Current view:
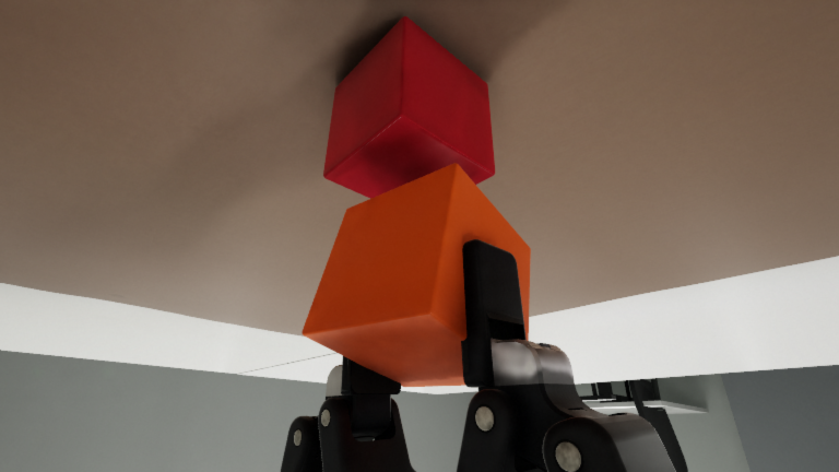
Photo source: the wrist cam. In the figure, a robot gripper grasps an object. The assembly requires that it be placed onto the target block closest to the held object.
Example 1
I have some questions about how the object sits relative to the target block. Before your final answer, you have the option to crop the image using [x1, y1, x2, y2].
[240, 10, 630, 400]
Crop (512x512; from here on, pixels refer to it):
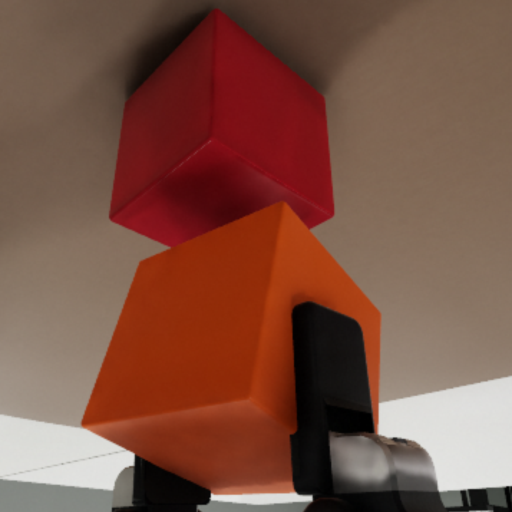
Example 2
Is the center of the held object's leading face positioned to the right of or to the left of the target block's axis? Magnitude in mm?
Right, 11 mm
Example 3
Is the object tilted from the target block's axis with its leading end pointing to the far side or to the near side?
Far side
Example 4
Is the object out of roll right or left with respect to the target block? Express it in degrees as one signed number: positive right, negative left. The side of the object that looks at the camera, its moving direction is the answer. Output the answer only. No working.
+8
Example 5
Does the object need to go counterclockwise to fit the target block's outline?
Yes
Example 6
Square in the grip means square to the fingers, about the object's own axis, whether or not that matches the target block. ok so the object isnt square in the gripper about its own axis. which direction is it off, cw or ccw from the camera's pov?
cw
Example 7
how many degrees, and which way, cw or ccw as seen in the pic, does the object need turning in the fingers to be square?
6° ccw
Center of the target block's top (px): (220, 219)
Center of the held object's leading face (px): (260, 286)
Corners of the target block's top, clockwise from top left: (105, 221), (210, 136), (338, 217), (227, 275)
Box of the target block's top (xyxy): [105, 136, 338, 275]
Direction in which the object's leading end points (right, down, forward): [0.18, -0.80, 0.57]
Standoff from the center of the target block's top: 22 mm
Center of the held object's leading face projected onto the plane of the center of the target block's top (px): (259, 221)
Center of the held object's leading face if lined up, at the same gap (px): (219, 284)
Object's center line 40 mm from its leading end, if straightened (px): (262, 431)
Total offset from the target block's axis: 12 mm
